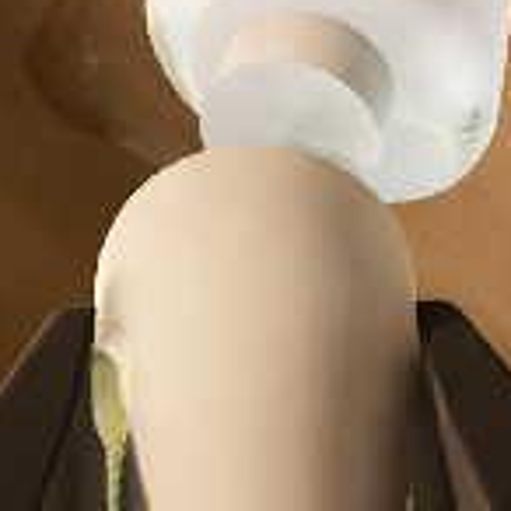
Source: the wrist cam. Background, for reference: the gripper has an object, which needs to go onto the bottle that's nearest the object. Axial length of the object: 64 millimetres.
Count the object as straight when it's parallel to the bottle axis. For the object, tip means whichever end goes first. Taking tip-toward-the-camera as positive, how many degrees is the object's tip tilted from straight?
-10 degrees
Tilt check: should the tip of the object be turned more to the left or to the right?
right
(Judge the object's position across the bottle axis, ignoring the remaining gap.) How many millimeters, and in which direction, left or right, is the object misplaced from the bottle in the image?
1.2 mm, right
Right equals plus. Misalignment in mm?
1.2 mm
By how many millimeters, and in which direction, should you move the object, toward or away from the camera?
2.4 mm toward the camera
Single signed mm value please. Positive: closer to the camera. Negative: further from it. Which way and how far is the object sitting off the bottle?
-2.4
